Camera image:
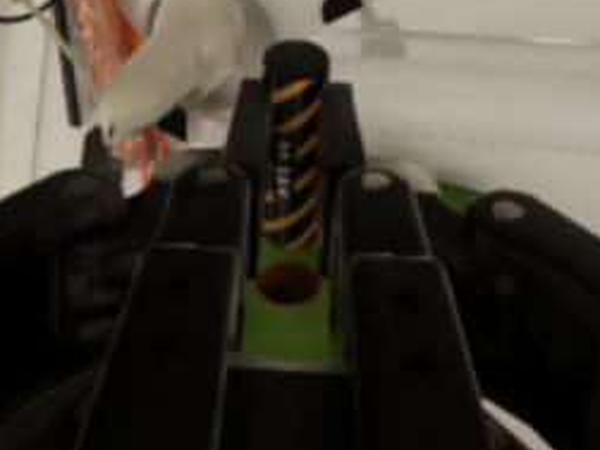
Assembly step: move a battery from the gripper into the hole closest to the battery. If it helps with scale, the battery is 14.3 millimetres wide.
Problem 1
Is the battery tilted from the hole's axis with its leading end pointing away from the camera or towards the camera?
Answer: Away
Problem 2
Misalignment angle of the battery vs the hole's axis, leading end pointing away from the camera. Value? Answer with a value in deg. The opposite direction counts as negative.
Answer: 13
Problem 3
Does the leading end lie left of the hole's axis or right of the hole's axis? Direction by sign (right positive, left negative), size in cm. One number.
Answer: 0.02
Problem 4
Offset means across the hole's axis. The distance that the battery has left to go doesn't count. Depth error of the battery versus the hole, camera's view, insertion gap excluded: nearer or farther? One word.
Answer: nearer
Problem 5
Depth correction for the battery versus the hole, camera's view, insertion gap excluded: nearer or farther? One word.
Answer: farther
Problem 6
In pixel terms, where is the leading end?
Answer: (290, 230)
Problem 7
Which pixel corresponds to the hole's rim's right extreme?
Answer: (318, 284)
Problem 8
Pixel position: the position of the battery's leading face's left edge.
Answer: (261, 229)
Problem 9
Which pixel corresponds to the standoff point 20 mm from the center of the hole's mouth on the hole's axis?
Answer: (289, 212)
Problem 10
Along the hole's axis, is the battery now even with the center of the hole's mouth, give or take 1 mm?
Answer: No
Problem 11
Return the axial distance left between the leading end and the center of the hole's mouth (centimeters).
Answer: 1.79
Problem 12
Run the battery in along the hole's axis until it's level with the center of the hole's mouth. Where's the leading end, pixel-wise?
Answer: (288, 294)
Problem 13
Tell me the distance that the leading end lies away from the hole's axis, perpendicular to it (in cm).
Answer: 0.41
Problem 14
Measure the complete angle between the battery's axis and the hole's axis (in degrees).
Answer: 13
